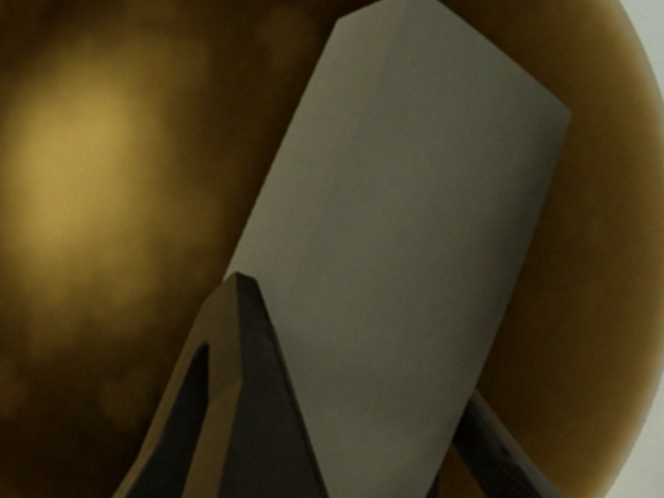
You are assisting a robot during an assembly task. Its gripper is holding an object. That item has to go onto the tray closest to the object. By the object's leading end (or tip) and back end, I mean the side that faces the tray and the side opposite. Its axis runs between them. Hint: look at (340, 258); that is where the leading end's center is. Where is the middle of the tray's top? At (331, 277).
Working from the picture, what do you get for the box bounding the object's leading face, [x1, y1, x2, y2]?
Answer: [150, 9, 487, 482]
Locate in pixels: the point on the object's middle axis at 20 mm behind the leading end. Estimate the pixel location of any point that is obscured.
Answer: (389, 269)
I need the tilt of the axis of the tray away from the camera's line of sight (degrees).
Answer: 25°
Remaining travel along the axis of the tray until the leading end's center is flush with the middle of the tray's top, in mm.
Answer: 5.7 mm
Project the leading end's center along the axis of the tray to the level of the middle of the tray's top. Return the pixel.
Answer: (331, 256)
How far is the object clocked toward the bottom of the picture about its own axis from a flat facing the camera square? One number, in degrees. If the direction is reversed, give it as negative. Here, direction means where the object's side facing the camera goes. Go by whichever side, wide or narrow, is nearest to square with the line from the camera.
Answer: -11
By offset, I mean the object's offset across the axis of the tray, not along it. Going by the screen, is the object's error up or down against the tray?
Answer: The error is up on the screen.
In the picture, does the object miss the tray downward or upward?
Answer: It misses upward in the picture.
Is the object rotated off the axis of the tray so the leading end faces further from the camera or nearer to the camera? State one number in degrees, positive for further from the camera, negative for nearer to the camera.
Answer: -6
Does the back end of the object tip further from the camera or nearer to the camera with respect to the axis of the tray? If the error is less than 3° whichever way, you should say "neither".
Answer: Further
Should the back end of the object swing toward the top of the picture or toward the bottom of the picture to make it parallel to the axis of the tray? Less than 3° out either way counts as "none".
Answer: none
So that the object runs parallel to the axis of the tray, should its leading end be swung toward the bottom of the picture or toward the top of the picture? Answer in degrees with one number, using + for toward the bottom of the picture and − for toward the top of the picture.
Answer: 0
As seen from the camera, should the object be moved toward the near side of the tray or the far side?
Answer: far
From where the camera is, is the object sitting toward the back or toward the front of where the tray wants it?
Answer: front
